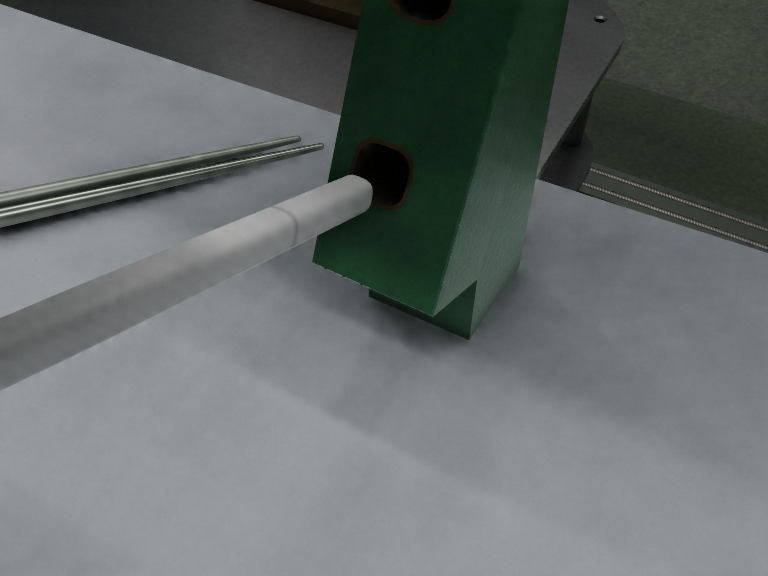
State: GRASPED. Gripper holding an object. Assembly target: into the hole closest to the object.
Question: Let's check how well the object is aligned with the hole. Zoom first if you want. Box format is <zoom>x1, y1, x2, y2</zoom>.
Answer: <zoom>250, 110, 450, 310</zoom>
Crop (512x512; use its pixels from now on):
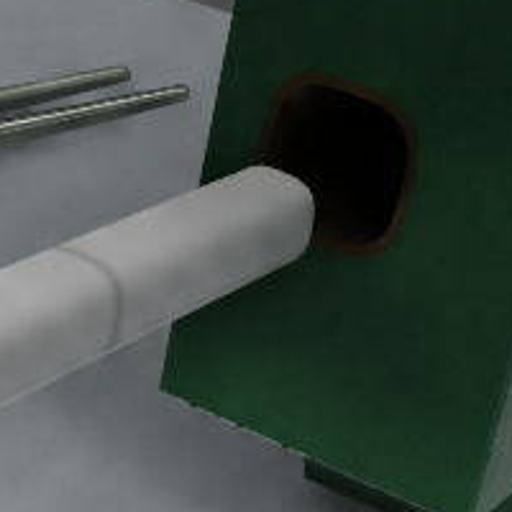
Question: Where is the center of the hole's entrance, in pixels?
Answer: (334, 165)
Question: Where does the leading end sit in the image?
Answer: (278, 210)
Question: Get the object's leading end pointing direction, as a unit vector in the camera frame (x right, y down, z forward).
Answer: [0.48, -0.33, 0.81]
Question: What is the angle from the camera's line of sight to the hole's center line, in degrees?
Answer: 30°
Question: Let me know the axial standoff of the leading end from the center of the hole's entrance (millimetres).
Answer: 4 mm
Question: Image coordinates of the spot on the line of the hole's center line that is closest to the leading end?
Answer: (311, 175)
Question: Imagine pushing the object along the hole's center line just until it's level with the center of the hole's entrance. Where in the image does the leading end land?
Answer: (302, 200)
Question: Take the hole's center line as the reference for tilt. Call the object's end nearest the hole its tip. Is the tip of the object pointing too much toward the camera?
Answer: Yes
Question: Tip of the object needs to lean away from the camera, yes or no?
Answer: Yes
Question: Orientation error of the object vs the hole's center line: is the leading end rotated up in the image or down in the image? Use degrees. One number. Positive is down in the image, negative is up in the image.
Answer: -1
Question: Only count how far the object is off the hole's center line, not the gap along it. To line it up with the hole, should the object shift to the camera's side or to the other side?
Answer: the camera's side
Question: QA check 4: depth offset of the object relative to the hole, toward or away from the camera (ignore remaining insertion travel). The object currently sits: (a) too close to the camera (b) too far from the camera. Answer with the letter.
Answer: b
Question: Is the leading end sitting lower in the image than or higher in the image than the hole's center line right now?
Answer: lower
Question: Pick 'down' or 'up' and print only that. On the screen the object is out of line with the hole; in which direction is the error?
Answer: down
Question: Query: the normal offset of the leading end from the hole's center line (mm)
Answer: 4 mm
